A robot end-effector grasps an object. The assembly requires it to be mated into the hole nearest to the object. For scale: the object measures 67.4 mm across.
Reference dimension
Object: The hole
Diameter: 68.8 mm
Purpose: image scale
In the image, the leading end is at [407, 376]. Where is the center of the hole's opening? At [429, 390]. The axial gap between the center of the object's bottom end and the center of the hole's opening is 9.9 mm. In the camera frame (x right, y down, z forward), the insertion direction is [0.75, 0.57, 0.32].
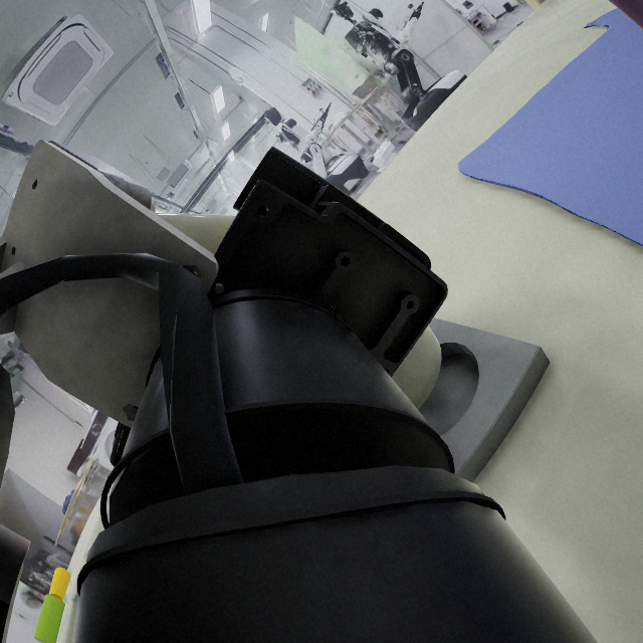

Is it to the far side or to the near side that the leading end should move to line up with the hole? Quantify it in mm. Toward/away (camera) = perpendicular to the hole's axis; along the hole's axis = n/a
13 mm to the near side
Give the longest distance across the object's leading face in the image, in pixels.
99
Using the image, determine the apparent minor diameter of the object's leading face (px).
51
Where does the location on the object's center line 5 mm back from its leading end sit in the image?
[401, 373]
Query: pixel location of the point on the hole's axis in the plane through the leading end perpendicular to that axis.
[419, 382]
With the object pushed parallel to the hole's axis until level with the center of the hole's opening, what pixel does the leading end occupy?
[416, 384]
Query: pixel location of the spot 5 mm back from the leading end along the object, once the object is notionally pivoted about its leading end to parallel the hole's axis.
[402, 372]
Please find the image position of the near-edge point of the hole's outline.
[462, 416]
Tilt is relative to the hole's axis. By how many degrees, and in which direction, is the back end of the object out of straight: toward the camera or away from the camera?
5°, away from the camera
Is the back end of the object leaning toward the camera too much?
No
